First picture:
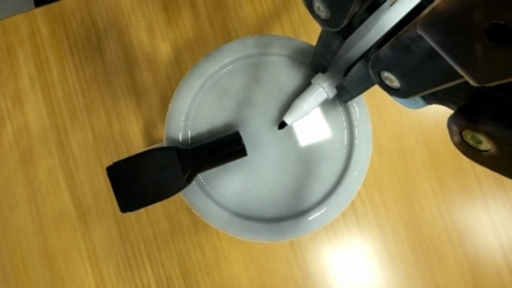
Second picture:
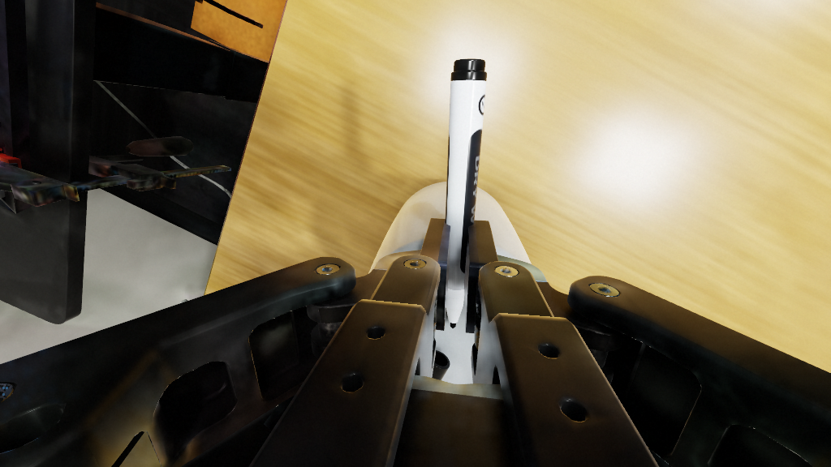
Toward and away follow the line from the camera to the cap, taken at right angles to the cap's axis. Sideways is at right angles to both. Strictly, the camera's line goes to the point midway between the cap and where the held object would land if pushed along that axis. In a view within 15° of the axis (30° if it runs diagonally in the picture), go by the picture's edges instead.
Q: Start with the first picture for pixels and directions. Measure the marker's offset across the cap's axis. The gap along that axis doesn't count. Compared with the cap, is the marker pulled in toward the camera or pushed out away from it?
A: Pushed out
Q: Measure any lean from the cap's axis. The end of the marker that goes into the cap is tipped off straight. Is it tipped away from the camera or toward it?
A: away
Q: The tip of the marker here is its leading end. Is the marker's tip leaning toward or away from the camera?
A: It's leaning away from the camera.
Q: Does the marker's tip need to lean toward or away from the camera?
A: It needs to lean toward the camera.
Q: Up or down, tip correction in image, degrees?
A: Up 22.5°
